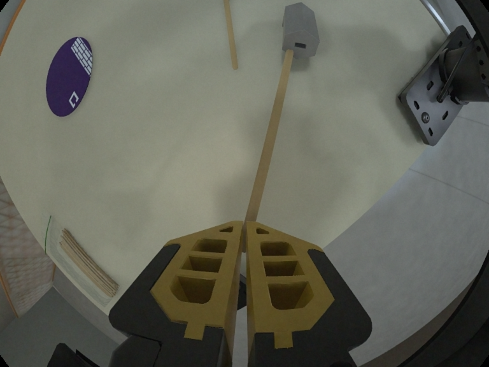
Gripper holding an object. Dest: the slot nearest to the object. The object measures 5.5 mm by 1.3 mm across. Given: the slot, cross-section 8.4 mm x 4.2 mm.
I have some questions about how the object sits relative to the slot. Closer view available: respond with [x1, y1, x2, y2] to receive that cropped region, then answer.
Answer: [240, 10, 340, 110]
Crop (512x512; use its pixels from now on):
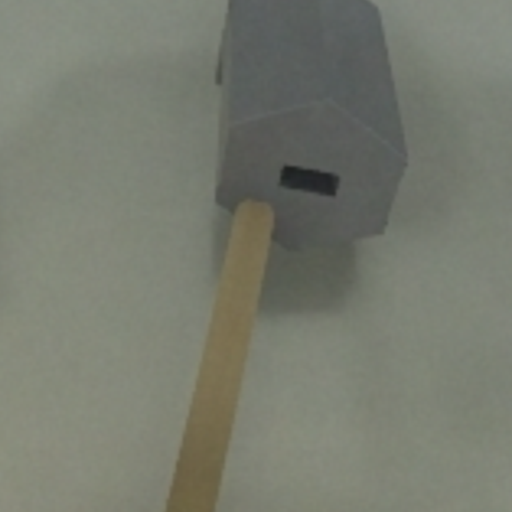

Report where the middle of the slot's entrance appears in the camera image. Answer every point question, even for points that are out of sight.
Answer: (309, 180)

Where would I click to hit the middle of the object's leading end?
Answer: (257, 205)

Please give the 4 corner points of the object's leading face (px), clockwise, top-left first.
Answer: (241, 198), (274, 205), (272, 212), (240, 204)

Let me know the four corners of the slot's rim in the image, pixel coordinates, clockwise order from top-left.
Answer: (283, 164), (341, 175), (335, 197), (278, 186)

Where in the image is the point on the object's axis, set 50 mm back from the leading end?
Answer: (201, 459)

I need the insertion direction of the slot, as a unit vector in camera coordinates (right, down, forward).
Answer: [0.15, -0.95, 0.27]

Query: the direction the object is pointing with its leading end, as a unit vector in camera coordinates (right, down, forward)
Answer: [0.25, -0.95, 0.21]

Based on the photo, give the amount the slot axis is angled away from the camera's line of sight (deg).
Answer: 34°

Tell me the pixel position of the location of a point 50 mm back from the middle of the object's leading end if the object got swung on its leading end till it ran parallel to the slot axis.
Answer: (249, 452)

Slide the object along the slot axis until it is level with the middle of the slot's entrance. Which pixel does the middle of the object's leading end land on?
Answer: (257, 197)

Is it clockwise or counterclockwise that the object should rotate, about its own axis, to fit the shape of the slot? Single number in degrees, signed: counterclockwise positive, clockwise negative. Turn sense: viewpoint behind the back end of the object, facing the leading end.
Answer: 0

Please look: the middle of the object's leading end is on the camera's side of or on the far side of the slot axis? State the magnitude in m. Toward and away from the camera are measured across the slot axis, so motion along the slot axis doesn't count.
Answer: Far side, 0.0034 m

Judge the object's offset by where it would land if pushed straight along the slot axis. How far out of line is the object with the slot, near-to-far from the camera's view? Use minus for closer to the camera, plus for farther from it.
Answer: +3.4 mm

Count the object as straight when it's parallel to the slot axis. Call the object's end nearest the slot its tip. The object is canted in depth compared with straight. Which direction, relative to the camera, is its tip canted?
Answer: Toward the camera

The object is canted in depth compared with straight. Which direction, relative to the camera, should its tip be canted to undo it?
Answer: Away from the camera

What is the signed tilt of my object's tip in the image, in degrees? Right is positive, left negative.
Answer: 7°
